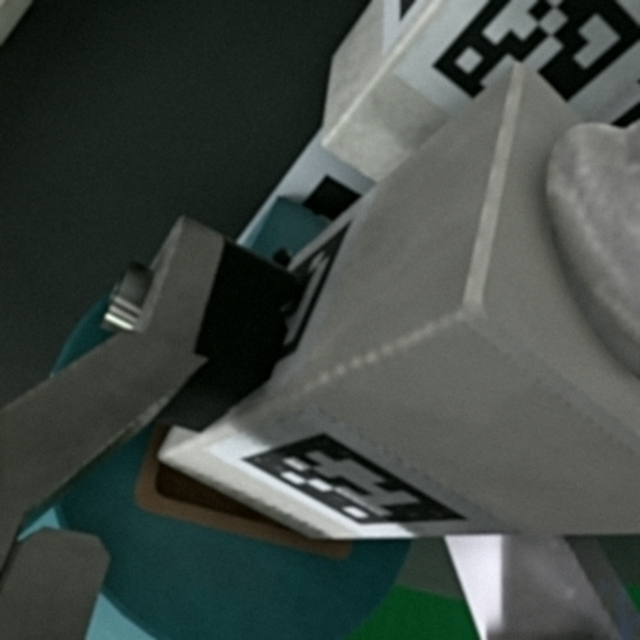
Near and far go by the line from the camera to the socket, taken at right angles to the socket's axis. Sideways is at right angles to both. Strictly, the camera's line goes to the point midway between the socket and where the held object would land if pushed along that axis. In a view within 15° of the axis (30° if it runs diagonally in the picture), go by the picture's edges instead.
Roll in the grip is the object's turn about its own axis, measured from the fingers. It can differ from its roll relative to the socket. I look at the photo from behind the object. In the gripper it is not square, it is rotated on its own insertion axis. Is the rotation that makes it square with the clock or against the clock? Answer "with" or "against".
against
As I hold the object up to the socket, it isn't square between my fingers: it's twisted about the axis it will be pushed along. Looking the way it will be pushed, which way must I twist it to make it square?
Counterclockwise
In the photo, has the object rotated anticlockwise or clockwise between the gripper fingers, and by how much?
It has rotated 11° clockwise between the fingers.
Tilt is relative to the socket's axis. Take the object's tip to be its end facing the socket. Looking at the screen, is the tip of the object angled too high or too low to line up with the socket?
Too high
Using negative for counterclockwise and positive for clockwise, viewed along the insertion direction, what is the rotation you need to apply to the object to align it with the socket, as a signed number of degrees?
-10°
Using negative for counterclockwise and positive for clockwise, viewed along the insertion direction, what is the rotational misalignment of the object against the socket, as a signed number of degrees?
+10°
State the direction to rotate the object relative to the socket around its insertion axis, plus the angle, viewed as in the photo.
counterclockwise, 10°
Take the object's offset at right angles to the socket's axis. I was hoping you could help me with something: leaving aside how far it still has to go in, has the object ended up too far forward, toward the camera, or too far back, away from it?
forward
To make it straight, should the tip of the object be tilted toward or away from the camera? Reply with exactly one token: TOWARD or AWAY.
TOWARD
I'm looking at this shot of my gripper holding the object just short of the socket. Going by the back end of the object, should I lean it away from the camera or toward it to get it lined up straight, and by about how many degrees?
Away from the camera, 6°
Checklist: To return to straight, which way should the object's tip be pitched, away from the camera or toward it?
The tip should be pitched 6° toward the camera.
